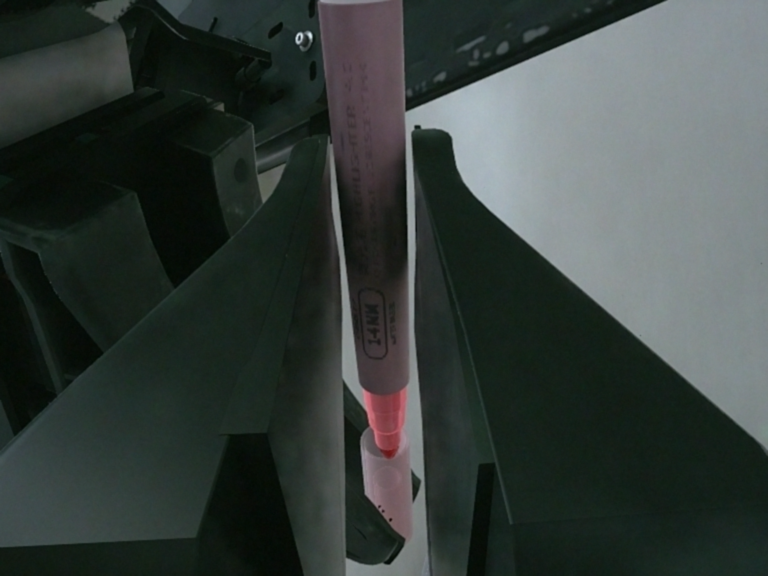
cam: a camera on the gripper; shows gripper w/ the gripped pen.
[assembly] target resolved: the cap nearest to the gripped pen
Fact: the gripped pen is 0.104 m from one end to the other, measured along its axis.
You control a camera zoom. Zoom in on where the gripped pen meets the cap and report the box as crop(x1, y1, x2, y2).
crop(300, 360, 480, 540)
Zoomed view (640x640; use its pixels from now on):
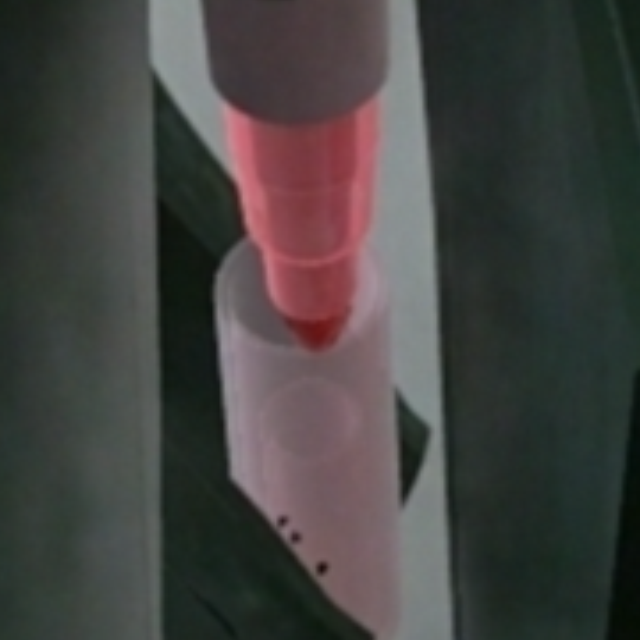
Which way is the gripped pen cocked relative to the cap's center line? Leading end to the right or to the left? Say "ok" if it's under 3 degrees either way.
ok
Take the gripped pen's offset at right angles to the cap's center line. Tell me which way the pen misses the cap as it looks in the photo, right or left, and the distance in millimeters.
Right, 0.7 millimeters
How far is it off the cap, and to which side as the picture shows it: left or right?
0.7 mm to the right
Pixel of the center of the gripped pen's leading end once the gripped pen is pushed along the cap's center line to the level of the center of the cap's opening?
x=317, y=375
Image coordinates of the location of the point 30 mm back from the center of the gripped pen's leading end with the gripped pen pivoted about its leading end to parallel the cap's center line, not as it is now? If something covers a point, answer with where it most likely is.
x=295, y=26
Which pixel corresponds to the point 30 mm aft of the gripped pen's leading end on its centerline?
x=294, y=20
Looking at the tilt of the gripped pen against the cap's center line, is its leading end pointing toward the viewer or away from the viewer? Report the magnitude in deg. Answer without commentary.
toward, 1 degree
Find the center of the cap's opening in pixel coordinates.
x=302, y=285
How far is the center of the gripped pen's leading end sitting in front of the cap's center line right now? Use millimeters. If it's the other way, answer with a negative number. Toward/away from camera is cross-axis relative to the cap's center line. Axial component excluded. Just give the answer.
+7.8
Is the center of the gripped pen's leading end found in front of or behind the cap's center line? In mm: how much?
in front, 7.8 mm
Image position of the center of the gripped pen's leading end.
x=316, y=348
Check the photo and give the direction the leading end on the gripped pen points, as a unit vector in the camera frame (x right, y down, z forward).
[0.05, 0.83, 0.56]
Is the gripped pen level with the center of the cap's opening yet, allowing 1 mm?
no
